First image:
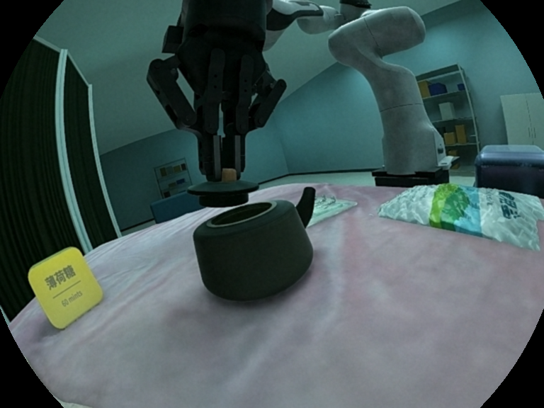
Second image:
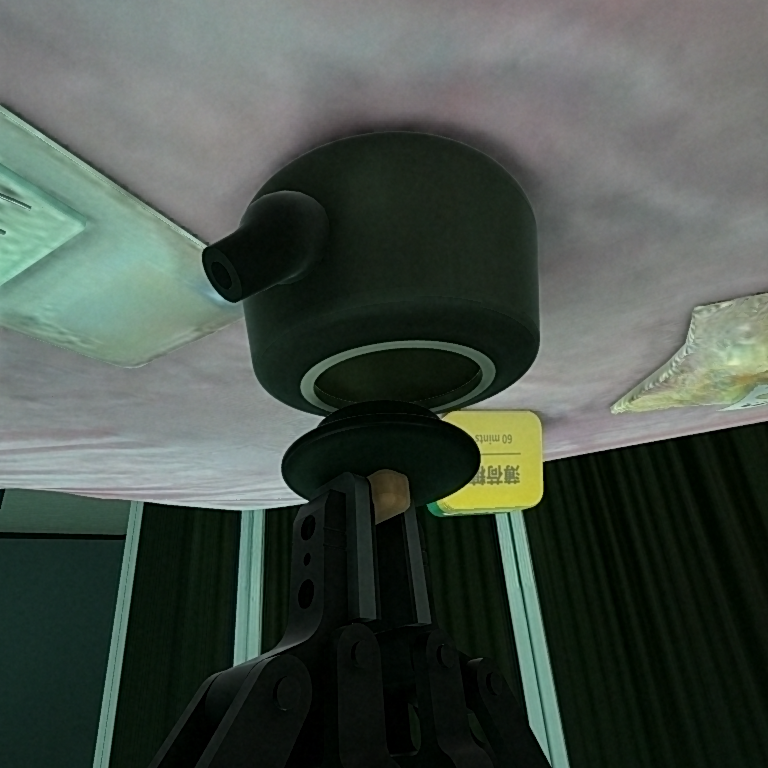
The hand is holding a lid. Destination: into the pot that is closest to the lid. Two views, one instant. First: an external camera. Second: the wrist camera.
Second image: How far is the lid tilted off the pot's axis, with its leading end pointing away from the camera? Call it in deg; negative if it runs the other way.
15
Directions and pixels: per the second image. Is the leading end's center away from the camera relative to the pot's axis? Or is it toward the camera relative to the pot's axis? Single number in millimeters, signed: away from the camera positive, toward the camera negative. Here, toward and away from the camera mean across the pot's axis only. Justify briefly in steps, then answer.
The second image: leading end at (379, 437), pot at (398, 387)
The first image: leading end at (223, 201), pot at (241, 212)
Let g be the gap along the axis, d the offset away from the second image's camera, and s the offset to the right in the second image
s ≈ -7.0 mm
In the second image it looks 15.4 mm out along the axis: 0.93 g + 0.38 d + 0.01 s = 15.4
In the first image it looks -11.3 mm across the axis (right is positive): -0.95 d - 0.3 s = -11.3
Solving: g = 10.9 mm, d = 14.1 mm
So: 14.1
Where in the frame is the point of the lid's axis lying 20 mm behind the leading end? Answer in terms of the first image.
(222, 177)
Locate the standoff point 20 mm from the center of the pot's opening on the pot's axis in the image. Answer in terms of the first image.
(233, 188)
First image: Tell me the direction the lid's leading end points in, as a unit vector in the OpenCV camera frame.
[0.00, 0.97, 0.23]
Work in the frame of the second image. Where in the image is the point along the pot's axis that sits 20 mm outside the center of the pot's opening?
(404, 452)
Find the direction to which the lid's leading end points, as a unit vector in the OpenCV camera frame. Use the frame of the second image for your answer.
[-0.06, -0.79, 0.61]
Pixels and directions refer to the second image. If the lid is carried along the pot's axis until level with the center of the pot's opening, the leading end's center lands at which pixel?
(377, 405)
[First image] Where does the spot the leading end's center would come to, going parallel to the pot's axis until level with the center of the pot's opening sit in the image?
(227, 213)
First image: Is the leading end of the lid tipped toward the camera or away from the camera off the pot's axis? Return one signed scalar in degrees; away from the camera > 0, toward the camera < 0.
5
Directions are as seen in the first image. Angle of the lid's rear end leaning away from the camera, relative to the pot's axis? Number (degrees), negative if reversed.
-5
